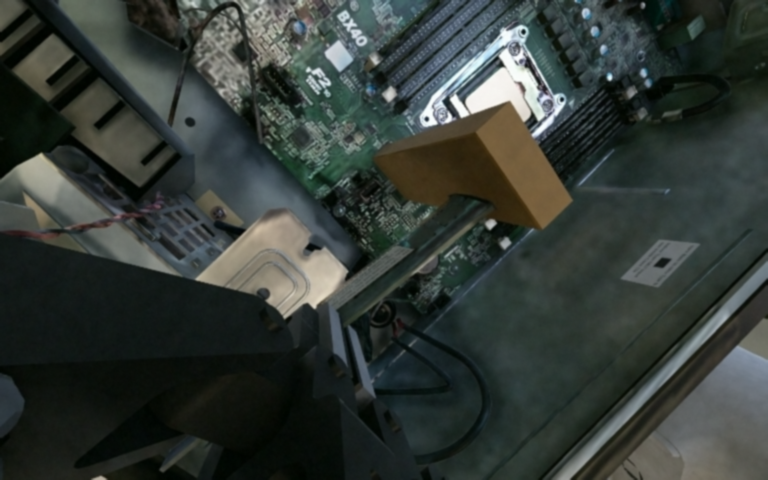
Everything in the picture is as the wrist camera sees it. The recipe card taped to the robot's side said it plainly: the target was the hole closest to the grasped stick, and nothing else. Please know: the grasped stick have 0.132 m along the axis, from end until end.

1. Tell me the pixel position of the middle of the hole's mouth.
[469, 201]
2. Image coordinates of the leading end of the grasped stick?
[472, 200]
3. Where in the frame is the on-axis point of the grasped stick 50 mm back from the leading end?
[360, 289]
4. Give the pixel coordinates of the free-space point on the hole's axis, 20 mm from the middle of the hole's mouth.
[434, 233]
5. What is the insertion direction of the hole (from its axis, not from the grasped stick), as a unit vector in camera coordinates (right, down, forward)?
[0.73, -0.68, 0.05]
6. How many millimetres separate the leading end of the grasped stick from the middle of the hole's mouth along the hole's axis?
6.6 mm
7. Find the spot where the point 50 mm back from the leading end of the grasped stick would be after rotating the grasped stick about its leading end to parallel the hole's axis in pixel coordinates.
[366, 299]
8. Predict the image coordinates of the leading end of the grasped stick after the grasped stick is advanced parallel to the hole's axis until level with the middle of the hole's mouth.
[486, 187]
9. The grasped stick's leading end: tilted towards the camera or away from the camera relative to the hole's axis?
towards
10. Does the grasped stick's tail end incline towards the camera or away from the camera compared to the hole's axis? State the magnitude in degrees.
away, 4°
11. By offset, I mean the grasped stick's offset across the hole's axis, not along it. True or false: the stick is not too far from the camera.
True
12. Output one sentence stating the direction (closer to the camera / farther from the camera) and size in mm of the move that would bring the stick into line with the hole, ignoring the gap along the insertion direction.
Move it 23.9 mm farther from the camera.
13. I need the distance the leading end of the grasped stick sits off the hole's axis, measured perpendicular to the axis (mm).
23.9 mm
